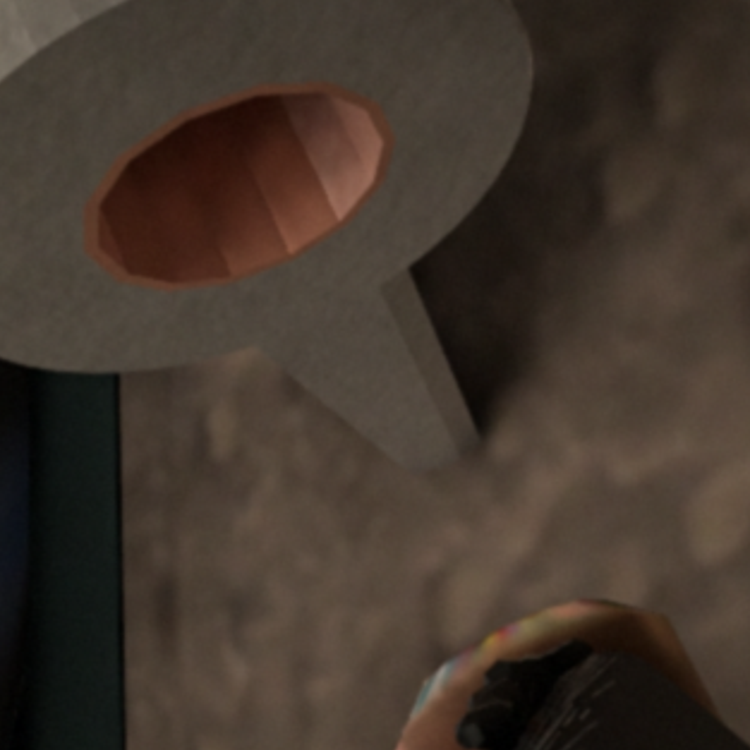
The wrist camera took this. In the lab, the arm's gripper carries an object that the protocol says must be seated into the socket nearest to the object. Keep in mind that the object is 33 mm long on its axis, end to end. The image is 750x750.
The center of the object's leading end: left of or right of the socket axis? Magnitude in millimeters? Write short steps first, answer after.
Leading end at (516, 654), socket at (243, 193)
Gap along the axis ≈ 32.7 mm
Pushed straight in, it lands at (288, 174)
Its miss has a component of 48.3 px right
Scale that way ≈ 16.52 px/mm
Offset = 48.3 / 16.52 = 2.9 mm
So: right, 2.9 mm
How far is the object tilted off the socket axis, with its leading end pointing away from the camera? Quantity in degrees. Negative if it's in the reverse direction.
5
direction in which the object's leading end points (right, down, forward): [-0.43, -0.80, 0.42]
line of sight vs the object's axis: 74°
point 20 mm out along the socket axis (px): (372, 473)
